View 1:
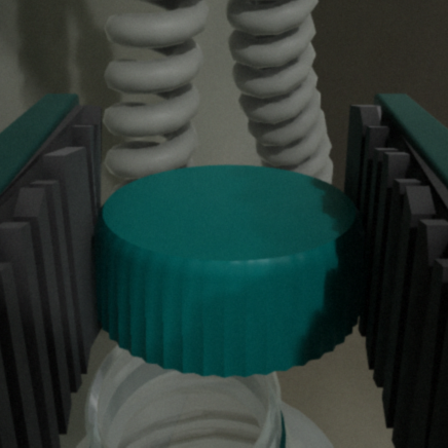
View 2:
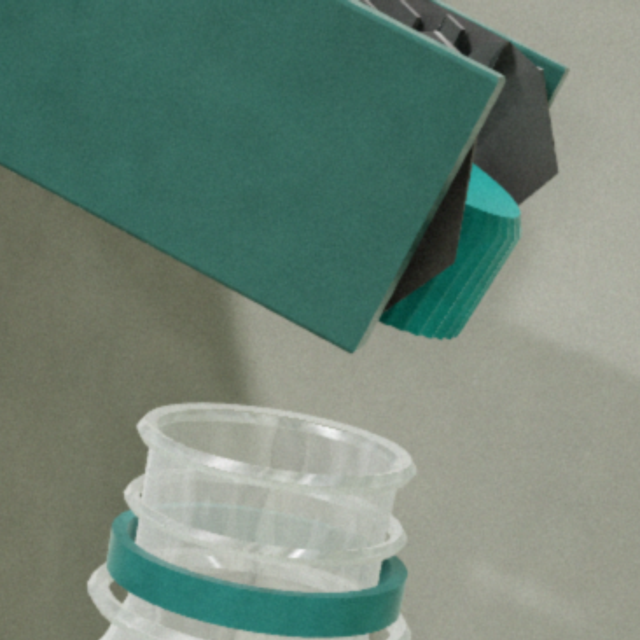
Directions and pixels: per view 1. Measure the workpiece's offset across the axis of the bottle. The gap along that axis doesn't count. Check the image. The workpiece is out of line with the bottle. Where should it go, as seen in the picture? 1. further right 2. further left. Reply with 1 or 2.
2

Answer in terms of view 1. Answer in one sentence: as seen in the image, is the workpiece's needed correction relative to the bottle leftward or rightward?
Its needed correction is leftward.

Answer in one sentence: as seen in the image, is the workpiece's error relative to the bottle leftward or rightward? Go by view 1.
Its error is rightward.

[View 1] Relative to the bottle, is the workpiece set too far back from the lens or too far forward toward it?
Too far back from the lens, 1 mm.

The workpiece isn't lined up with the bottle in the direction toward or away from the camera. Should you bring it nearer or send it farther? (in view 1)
Nearer

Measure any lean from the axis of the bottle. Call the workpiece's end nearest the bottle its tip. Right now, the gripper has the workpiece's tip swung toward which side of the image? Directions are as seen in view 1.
Left

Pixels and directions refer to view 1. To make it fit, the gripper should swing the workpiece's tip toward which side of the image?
Right

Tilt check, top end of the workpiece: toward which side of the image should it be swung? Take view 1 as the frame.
Left

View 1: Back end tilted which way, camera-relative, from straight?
Away from the camera.

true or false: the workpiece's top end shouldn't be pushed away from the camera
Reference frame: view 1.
true
